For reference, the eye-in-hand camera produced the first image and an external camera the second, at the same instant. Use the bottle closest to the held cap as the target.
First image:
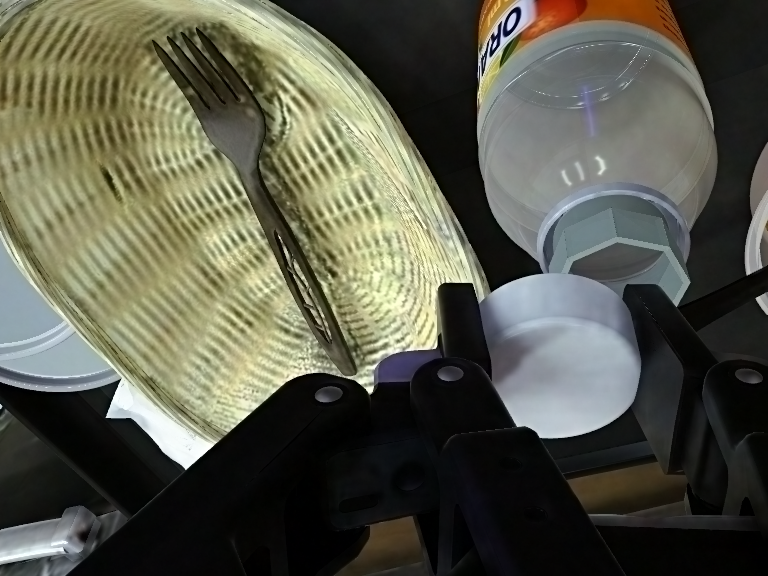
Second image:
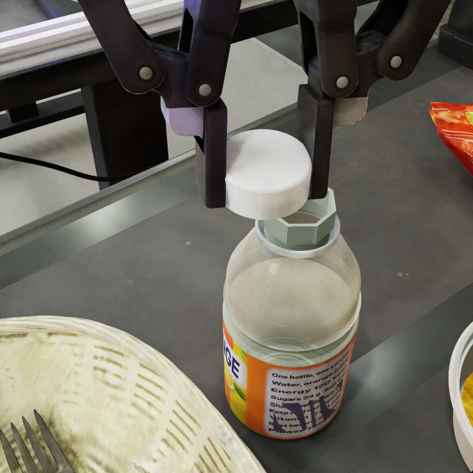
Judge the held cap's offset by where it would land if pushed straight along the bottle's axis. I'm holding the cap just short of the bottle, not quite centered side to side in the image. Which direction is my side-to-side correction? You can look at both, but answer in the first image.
Rightward.

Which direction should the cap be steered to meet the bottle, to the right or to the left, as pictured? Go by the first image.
It should be steered to the right.

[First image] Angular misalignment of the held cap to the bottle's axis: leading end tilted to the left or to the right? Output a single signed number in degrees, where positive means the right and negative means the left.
-1

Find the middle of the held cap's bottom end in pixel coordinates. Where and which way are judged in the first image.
[548, 335]

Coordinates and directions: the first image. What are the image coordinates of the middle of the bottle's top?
[620, 290]

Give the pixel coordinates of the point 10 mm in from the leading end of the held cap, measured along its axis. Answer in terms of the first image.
[552, 371]

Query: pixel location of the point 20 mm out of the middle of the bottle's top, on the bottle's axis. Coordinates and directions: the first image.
[634, 357]

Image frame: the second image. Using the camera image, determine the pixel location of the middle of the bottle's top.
[300, 200]

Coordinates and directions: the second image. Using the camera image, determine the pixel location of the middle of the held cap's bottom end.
[262, 187]

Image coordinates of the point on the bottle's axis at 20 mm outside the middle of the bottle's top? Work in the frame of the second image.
[304, 161]

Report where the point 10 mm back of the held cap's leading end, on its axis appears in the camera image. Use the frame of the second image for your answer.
[263, 166]

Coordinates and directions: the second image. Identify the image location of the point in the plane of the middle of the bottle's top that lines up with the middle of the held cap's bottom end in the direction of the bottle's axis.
[261, 210]

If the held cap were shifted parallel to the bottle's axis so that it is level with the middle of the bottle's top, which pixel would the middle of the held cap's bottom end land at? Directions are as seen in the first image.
[544, 296]
